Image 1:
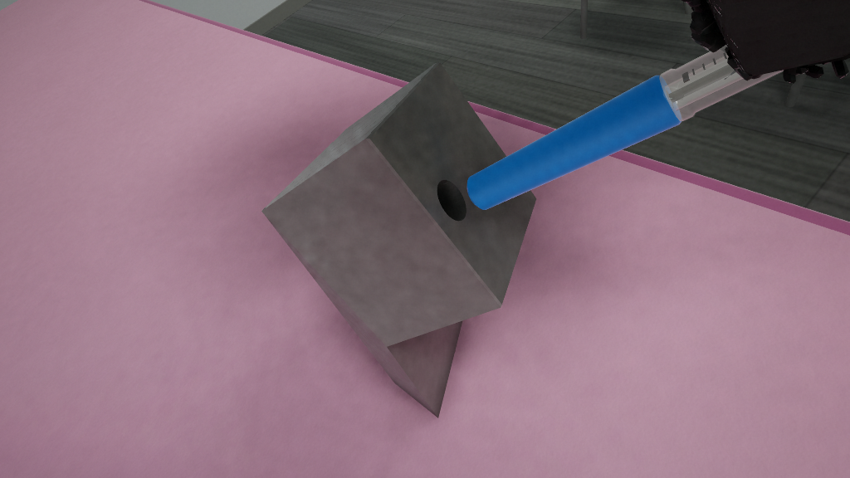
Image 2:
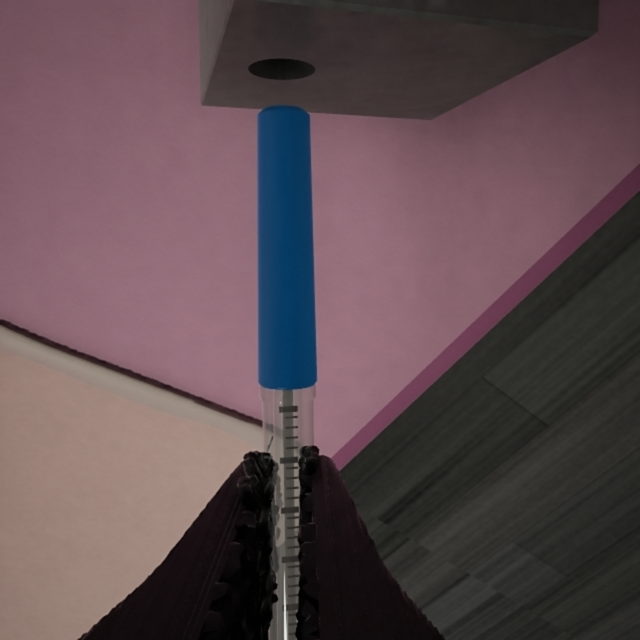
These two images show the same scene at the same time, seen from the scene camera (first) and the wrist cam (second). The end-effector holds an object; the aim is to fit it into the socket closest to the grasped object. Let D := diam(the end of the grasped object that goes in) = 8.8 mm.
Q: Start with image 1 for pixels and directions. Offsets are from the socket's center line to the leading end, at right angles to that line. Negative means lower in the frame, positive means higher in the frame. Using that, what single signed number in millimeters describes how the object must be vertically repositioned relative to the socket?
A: +1.2 mm
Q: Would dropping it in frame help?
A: No
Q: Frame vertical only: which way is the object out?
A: Toward the bottom
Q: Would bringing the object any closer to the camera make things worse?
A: No
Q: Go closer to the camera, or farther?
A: Closer.
